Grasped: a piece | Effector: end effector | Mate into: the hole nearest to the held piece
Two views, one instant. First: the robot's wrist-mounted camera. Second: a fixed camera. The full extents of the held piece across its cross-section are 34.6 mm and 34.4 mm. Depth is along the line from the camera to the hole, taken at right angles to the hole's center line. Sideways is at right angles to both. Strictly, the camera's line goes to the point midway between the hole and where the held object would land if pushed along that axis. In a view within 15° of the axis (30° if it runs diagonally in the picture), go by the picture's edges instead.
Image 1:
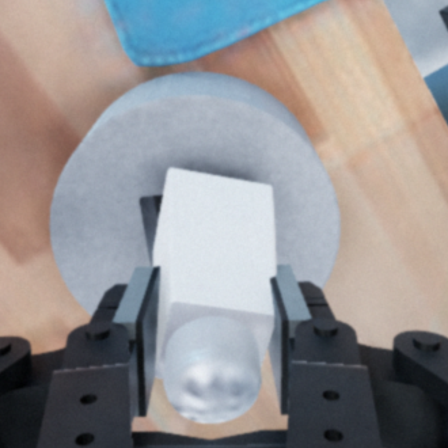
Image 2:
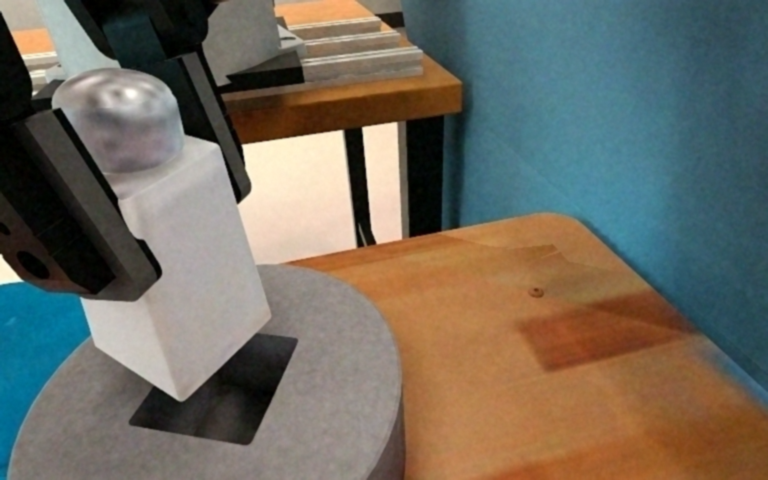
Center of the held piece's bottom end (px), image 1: (210, 219)
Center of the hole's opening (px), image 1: (195, 237)
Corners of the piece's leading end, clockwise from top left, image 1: (168, 165), (273, 184), (249, 269), (152, 253)
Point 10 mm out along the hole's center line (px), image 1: (194, 251)
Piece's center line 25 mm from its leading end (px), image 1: (210, 266)
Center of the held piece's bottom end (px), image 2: (188, 331)
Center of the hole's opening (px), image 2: (220, 378)
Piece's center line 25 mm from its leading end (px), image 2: (167, 266)
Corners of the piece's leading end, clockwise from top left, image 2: (93, 346), (192, 275), (273, 317), (182, 405)
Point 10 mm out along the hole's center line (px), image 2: (210, 355)
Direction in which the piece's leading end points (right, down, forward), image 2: [-0.05, 0.79, 0.61]
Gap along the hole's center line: 10.0 mm
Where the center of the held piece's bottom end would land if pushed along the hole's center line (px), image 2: (198, 354)
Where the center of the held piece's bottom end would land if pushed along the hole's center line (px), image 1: (211, 207)
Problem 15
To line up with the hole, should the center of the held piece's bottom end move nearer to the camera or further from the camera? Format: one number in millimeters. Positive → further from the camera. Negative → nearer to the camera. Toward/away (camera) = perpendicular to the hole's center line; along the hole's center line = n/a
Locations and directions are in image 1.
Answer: 12.0
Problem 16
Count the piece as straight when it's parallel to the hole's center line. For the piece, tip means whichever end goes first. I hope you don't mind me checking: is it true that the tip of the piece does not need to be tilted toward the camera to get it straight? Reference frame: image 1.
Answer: Yes
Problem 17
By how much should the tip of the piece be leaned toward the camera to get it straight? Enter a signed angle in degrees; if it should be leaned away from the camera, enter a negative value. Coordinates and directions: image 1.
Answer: -7°
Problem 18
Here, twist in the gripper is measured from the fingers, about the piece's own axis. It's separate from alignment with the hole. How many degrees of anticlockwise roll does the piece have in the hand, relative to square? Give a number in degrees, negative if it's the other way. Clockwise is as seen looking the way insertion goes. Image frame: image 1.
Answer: -12
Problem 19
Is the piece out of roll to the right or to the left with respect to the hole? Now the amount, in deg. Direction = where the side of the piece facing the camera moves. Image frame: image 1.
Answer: Right, 18 deg
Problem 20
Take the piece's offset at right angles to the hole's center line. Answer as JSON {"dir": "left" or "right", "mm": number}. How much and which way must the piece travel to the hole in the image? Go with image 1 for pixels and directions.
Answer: {"dir": "left", "mm": 5.1}
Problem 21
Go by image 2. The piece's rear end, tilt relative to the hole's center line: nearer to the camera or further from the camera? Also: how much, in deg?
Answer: Nearer, 5 deg
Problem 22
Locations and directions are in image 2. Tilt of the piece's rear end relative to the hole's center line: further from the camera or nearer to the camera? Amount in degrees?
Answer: Nearer, 5 deg
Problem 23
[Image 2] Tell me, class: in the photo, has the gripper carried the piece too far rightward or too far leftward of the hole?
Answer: It has carried it too far leftward.
